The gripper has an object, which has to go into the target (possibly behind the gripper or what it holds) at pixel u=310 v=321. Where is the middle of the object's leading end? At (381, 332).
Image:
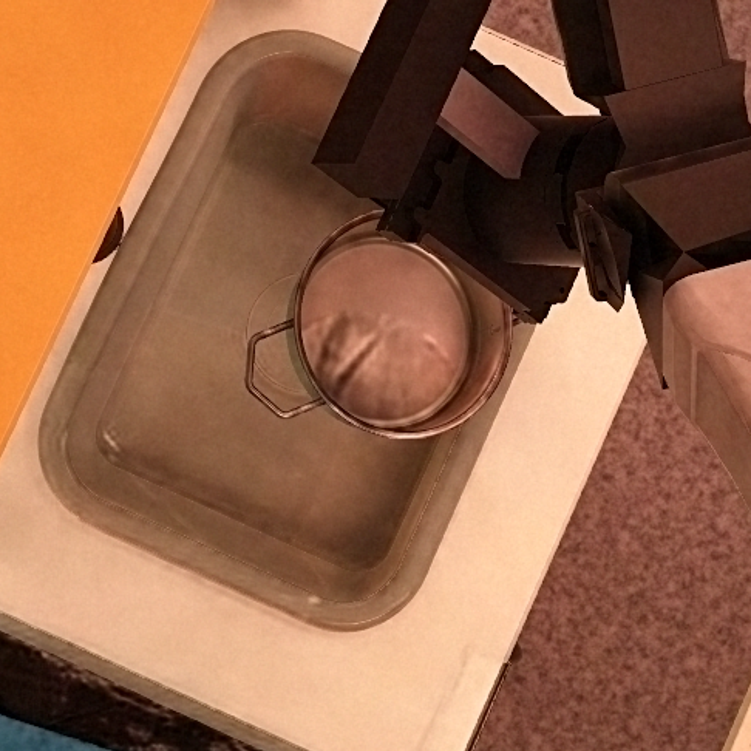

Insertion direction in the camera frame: [-0.01, 0.12, 0.99]
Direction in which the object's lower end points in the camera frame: [-0.31, 0.08, 0.95]

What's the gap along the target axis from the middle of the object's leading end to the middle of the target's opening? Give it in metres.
Hard to tell when looking along the axis: roughly 0.0040 to 0.1070 m. A side view would settle it.
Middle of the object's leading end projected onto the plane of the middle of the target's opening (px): (379, 341)

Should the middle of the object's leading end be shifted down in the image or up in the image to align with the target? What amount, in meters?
0.0086 m up

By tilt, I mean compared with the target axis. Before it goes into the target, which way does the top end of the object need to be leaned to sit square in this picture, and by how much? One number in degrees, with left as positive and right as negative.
17.2°

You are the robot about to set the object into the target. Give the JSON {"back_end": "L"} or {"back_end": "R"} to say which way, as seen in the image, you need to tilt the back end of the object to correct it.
{"back_end": "L"}

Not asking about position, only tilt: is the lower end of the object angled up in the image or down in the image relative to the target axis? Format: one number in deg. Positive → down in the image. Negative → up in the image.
-1.9

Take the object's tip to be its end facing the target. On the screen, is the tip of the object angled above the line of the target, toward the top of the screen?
Yes
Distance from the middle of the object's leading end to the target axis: 0.0320 m
